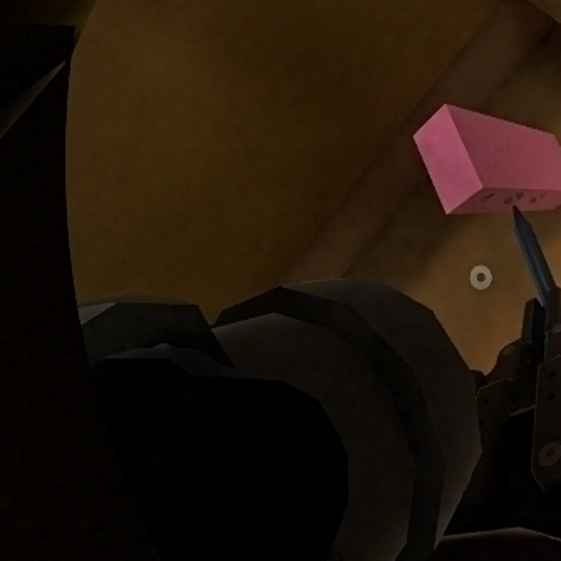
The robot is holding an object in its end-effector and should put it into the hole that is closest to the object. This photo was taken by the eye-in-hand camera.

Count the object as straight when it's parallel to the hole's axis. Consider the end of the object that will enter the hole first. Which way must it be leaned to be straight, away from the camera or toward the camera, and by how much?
Toward the camera, 13°
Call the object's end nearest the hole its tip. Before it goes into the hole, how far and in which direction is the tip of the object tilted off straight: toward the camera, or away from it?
13° away from the camera
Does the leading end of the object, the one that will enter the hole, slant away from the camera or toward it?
away
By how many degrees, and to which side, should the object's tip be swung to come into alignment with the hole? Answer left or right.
3 degrees, left
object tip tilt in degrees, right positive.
3
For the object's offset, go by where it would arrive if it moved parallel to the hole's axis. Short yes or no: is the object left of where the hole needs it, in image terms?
Yes
